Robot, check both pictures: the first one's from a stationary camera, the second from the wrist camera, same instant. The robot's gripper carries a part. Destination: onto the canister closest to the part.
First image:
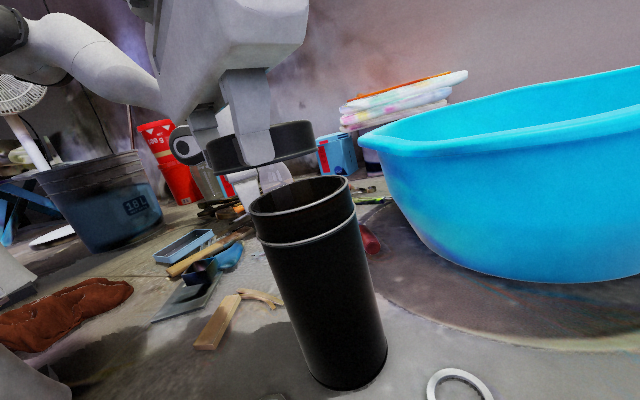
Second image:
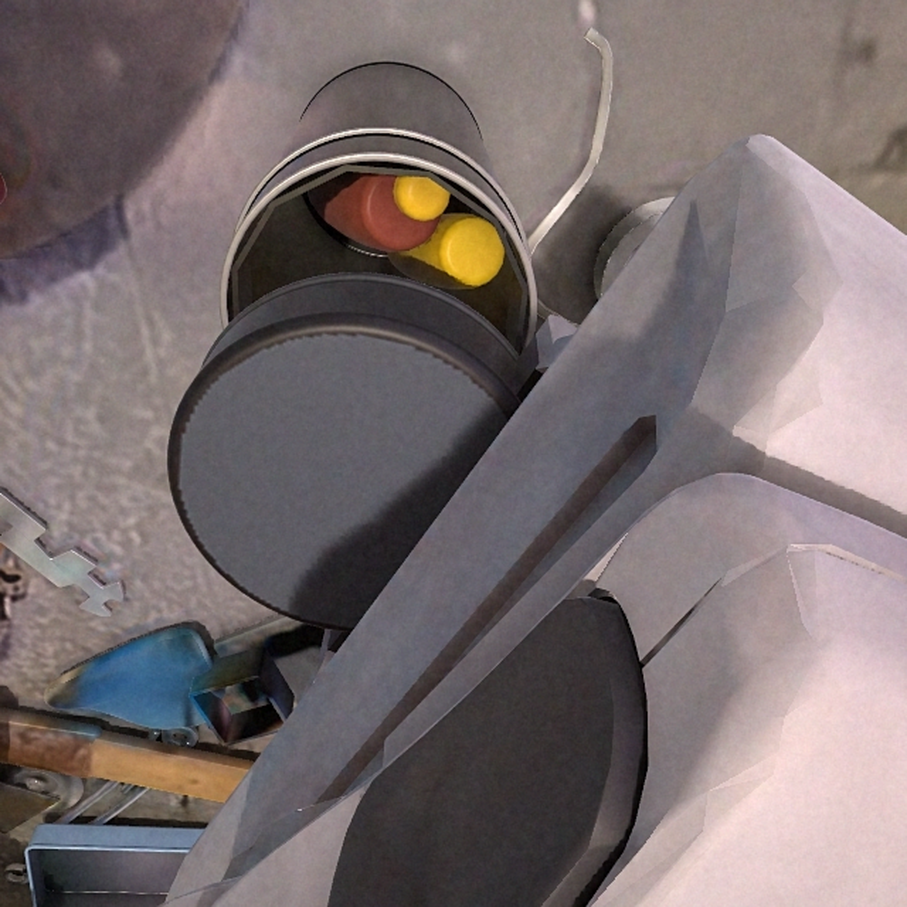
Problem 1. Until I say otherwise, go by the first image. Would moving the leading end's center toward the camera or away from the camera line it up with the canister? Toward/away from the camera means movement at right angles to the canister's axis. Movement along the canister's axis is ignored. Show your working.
The first image: leading end at (267,162), canister at (297,191)
The second image: leading end at (368,440), canister at (380,317)
Let g be the gap along the axis, d the offset away from the first image's camera, and s the offset to the right in the first image
s ≈ -15.3 mm
In the first image it looks 29.0 mm out along the axis: 0.97 g + 0.26 d + 0.01 s = 29.0
In the second image it looks -1.2 mm across the axis (right is positive): -0.79 d - 0.62 s = -1.2
Solving: g = 26.4 mm, d = 13.5 mm
Answer: Toward
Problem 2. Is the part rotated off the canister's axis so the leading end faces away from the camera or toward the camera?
Toward
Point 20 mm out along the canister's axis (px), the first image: (290,167)
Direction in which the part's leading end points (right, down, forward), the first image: [0.22, 0.95, 0.23]
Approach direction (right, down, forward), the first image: [0.26, 0.91, 0.31]
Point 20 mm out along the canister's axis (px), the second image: (378,350)
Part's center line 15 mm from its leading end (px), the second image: (360,474)
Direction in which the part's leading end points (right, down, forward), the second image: [0.04, -0.52, 0.85]
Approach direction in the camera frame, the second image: [-0.06, -0.52, 0.85]
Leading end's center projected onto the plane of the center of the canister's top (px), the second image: (371,389)
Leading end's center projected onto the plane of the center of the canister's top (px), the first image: (278,193)
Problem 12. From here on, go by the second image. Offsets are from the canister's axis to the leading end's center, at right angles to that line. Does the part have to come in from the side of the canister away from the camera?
Yes
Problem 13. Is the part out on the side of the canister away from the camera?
Yes
